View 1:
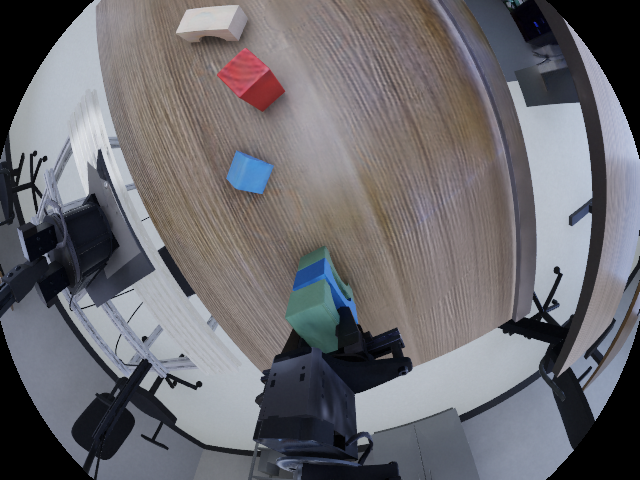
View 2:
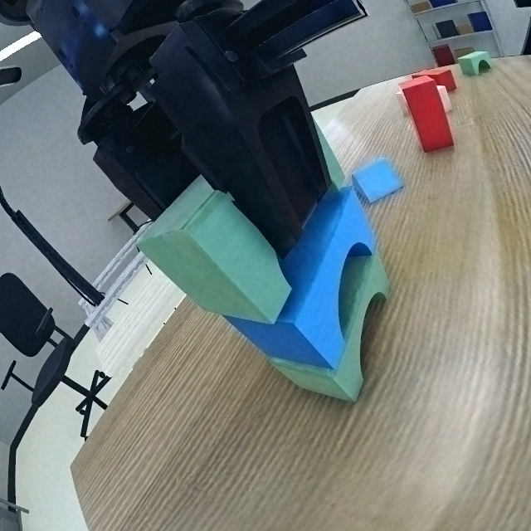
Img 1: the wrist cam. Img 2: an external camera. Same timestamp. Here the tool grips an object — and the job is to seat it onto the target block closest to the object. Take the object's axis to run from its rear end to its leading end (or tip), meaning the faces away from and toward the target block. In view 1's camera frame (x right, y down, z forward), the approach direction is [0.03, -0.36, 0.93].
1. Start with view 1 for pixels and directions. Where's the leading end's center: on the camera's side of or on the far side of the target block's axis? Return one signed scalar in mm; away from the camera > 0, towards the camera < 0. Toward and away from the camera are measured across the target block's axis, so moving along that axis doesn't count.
2
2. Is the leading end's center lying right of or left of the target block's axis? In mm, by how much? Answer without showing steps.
1 mm left
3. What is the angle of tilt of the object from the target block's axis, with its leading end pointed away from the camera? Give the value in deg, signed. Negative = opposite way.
-1
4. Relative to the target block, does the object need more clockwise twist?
No.
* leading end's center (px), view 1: (326, 313)
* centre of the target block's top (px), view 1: (326, 308)
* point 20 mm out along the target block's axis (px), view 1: (326, 324)
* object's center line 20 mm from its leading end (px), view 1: (325, 330)
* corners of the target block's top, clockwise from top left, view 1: (291, 289), (324, 273), (359, 324), (328, 337)
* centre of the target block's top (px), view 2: (291, 241)
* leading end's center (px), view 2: (281, 238)
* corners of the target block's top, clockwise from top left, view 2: (289, 197), (353, 182), (294, 324), (217, 313)
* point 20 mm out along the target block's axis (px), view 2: (258, 193)
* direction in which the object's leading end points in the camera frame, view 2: [0.54, 0.66, 0.53]
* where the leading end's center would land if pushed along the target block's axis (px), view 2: (286, 245)
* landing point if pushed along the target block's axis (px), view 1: (326, 310)
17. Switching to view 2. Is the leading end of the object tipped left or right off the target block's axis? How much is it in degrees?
1° right
